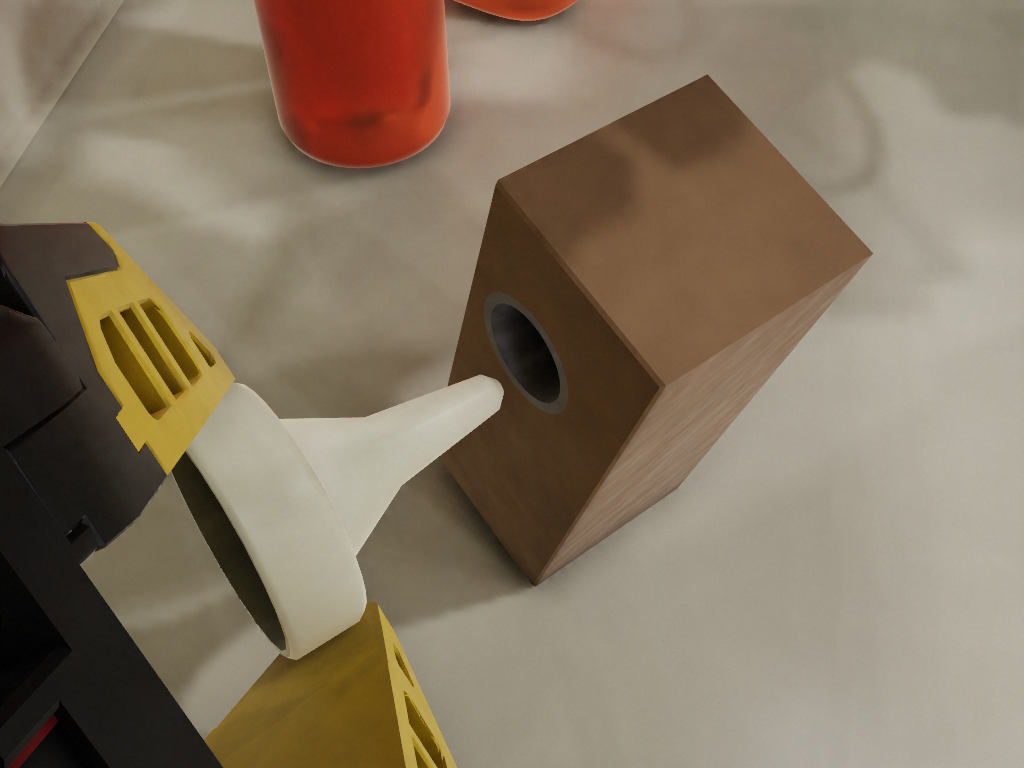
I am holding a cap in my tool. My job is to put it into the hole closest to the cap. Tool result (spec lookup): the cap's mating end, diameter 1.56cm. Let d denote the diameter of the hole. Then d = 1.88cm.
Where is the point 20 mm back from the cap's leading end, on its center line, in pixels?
[394, 445]
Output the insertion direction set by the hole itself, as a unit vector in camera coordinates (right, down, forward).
[0.80, -0.47, 0.38]
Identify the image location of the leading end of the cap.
[498, 387]
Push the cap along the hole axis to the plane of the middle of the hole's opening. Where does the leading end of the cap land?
[538, 363]
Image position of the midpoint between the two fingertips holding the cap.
[271, 507]
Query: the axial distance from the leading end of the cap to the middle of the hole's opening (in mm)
8
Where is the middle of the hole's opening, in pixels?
[524, 353]
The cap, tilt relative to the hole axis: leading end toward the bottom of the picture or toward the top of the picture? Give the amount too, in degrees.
1.4° down
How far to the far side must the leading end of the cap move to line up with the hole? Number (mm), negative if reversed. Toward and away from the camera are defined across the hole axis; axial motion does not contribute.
3
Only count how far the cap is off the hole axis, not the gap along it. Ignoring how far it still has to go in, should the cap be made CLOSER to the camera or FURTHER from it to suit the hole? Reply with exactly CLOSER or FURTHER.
FURTHER
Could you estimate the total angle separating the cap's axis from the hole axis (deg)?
1.9
